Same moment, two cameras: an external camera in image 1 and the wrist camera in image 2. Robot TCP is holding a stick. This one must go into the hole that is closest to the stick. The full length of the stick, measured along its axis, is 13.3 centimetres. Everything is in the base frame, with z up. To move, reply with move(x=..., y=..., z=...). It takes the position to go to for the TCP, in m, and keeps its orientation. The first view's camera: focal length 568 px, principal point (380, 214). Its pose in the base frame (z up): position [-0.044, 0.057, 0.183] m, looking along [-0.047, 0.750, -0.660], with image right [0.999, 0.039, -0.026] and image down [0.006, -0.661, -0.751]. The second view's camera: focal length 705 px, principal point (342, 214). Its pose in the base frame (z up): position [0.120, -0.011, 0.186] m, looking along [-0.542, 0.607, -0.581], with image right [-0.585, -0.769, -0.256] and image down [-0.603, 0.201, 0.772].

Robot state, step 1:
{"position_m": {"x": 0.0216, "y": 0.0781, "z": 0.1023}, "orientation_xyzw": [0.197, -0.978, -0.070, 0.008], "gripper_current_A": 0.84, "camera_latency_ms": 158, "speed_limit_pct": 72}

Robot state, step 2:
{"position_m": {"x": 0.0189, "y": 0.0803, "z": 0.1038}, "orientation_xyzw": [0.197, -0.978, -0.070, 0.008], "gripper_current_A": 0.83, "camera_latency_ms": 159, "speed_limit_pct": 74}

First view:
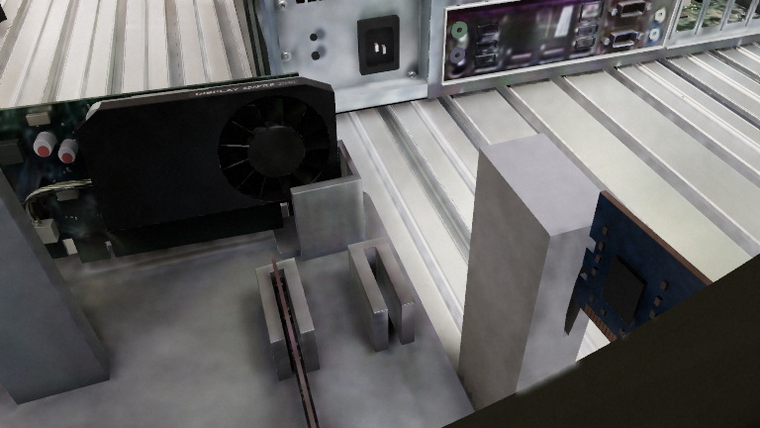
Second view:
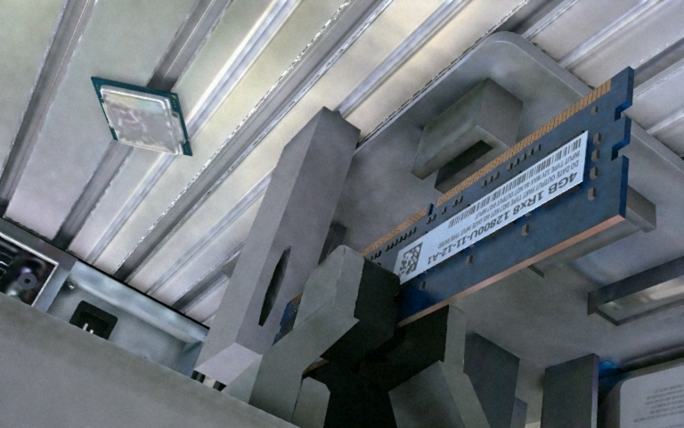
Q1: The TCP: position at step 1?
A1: {"x": 0.0216, "y": 0.0781, "z": 0.1023}
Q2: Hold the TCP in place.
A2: move(x=0.0189, y=0.0803, z=0.1038)
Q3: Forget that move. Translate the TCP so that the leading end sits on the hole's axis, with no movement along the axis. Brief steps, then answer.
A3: Now at {"x": 0.0189, "y": 0.0803, "z": 0.1038}
Move by {"x": 0.0048, "y": 0.0018, "z": -0.0216}
x: 0.0189 + 0.0048 = 0.0237
y: 0.0803 + 0.0018 = 0.0821
z: 0.1038 - 0.0216 = 0.0822
=> move(x=0.0237, y=0.0821, z=0.0822)
